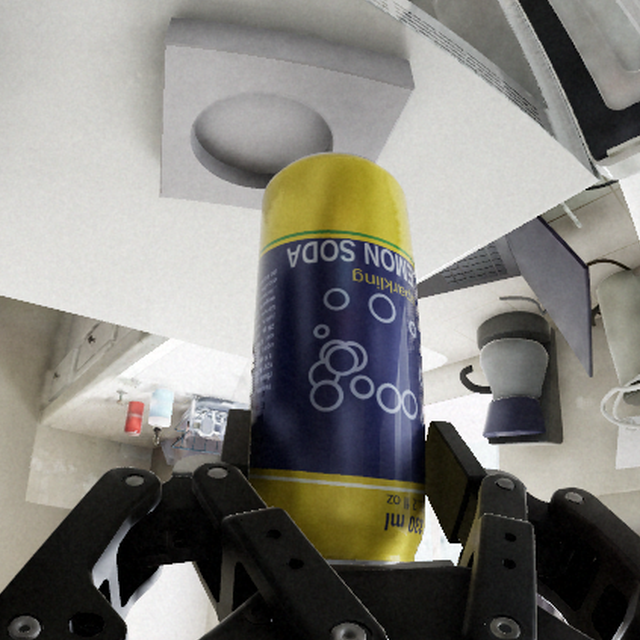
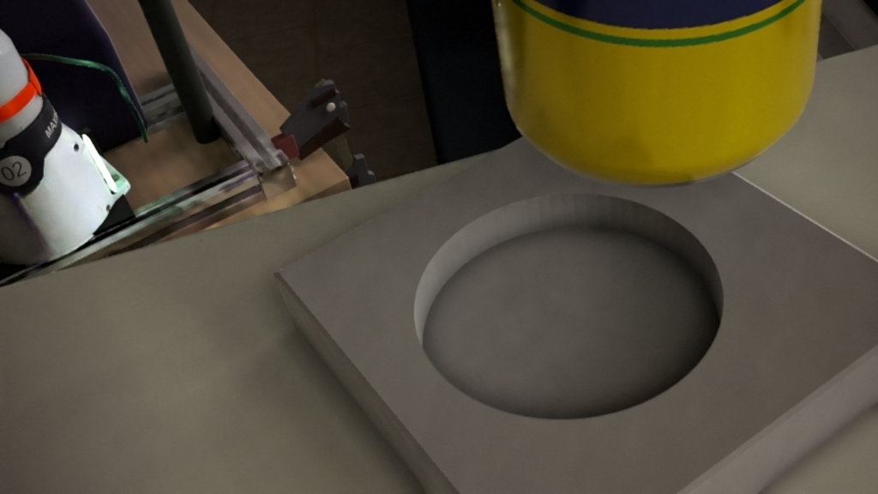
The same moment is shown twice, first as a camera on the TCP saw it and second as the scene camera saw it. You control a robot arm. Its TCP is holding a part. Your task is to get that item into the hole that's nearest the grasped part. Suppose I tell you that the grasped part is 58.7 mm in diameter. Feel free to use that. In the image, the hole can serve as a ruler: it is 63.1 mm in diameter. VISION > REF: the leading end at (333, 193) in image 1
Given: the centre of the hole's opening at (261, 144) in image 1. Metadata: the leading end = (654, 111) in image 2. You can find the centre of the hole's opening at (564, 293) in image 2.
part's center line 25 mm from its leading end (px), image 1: (335, 241)
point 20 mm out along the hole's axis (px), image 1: (259, 177)
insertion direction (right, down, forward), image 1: [0.10, -0.95, 0.30]
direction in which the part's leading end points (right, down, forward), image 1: [0.09, -0.94, 0.33]
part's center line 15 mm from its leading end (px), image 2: (653, 46)
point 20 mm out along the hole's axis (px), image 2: (557, 222)
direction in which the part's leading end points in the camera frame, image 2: [0.16, 0.73, 0.66]
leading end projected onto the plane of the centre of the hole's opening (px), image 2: (654, 210)
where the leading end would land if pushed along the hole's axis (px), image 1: (332, 147)

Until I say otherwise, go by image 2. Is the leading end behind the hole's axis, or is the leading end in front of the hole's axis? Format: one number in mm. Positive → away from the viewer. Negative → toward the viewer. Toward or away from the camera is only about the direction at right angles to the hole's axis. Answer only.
+24.1

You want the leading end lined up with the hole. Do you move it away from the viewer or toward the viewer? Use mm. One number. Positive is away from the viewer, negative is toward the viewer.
-24.1

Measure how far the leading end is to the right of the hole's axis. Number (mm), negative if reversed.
+19.8

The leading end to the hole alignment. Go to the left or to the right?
left

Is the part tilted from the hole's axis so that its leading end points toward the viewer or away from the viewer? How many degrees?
1° toward

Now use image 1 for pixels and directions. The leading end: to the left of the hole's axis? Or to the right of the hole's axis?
right
